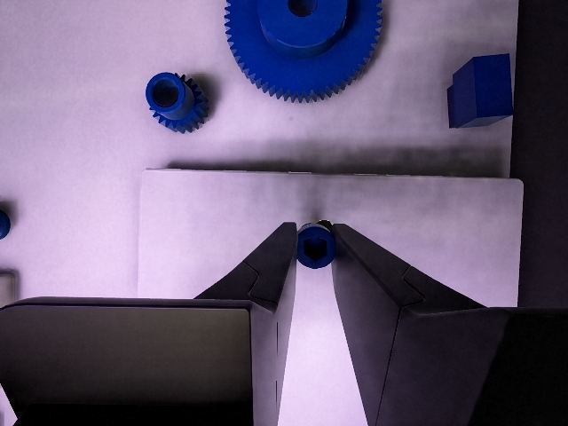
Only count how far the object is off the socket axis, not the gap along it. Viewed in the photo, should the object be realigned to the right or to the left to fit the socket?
Right

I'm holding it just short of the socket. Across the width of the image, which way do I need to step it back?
To the right.

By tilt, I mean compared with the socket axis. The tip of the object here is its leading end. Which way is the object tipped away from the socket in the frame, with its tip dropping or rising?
rising

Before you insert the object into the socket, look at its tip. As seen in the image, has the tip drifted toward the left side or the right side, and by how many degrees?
The left side, 2 degrees

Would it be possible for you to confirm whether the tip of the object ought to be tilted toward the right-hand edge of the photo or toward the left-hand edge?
It ought to be tilted toward the right-hand edge.

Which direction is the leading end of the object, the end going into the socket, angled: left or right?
left
